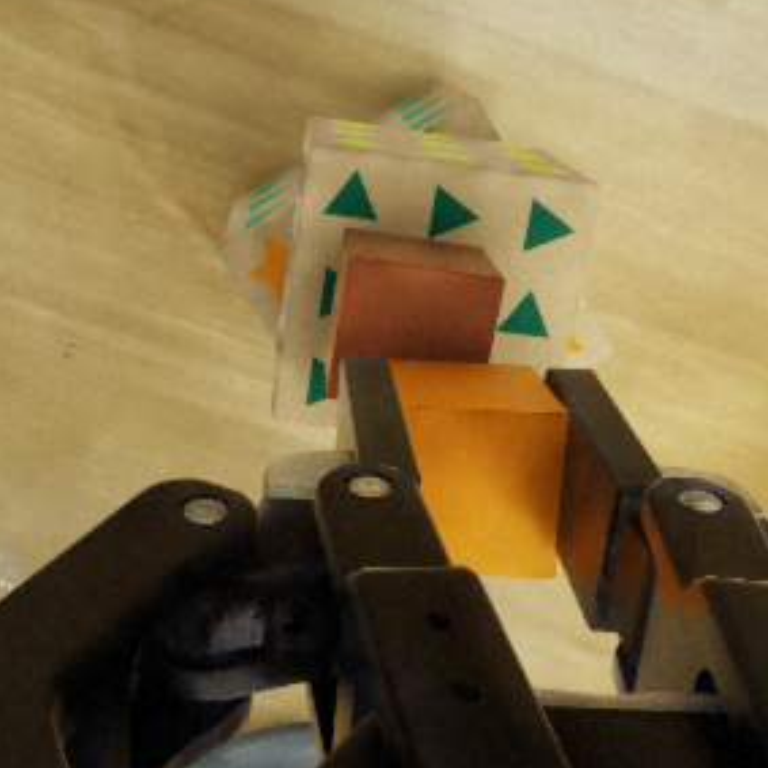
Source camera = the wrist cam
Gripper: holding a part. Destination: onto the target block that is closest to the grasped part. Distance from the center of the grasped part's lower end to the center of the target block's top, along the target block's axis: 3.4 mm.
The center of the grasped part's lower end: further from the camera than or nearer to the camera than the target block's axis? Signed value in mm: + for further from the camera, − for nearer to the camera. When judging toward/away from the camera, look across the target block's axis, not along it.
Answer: +16.3
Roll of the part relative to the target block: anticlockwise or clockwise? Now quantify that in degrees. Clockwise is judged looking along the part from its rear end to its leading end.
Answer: 6° anticlockwise
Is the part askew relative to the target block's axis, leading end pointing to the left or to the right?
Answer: Left
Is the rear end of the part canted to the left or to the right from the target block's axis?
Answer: Right
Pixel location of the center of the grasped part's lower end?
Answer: (448, 435)
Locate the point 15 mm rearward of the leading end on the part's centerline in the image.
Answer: (464, 468)
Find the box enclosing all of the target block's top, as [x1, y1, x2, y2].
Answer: [324, 255, 507, 422]
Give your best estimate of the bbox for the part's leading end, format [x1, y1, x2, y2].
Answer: [366, 358, 532, 511]
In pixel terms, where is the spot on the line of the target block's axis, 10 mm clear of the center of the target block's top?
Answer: (420, 358)
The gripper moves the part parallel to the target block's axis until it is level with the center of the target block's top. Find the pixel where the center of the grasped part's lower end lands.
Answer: (446, 428)
